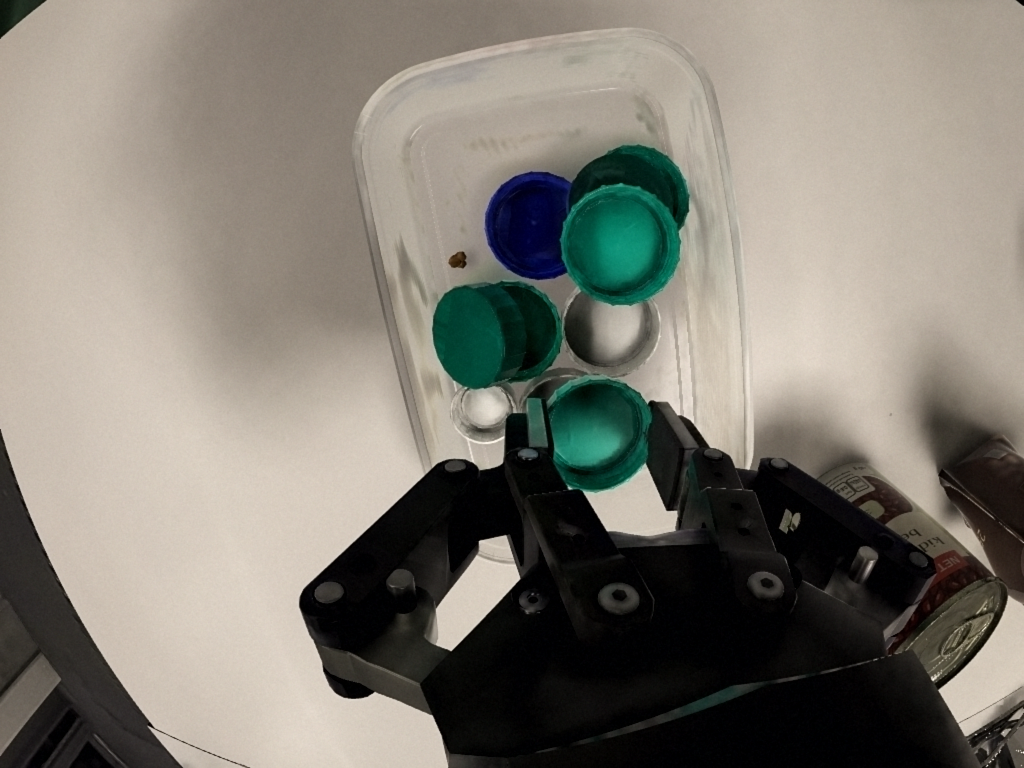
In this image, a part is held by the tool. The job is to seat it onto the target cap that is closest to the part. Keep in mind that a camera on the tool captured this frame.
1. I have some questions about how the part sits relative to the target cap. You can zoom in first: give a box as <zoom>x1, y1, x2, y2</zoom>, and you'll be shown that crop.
<zoom>490, 270, 720, 500</zoom>
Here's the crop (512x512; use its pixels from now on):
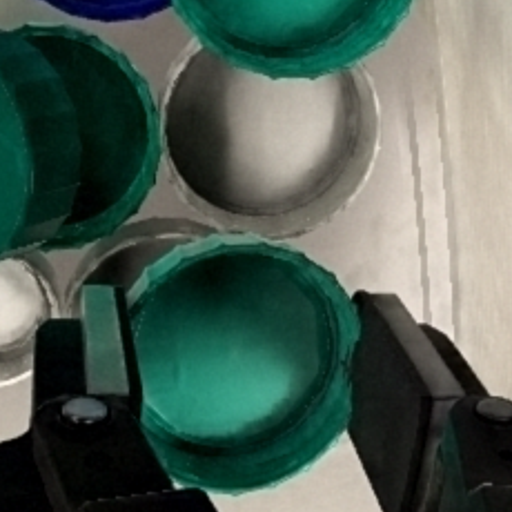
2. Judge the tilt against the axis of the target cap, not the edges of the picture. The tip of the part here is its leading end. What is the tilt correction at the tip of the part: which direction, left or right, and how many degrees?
Right, 3.8°
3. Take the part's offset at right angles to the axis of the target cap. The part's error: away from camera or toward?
Toward the camera.
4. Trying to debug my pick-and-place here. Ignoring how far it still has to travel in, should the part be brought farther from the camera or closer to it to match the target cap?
Farther
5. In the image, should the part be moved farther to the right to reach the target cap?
No
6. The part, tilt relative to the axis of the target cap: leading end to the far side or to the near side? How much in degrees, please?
3.6° to the far side
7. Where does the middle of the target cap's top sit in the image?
x=167, y=335
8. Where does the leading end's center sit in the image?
x=228, y=350
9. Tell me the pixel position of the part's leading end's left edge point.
x=108, y=377
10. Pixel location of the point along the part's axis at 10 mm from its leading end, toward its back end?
x=238, y=370
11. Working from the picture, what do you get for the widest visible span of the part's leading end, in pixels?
243
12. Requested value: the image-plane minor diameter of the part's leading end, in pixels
225
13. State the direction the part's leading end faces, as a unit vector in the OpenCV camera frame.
[0.00, -0.23, 0.97]
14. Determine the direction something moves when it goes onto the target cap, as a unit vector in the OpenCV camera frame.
[0.05, -0.30, 0.95]
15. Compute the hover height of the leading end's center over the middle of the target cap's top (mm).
21
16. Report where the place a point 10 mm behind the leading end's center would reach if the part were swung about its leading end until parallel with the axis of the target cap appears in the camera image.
x=234, y=375
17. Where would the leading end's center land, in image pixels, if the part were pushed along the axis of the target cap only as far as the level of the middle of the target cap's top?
x=216, y=306
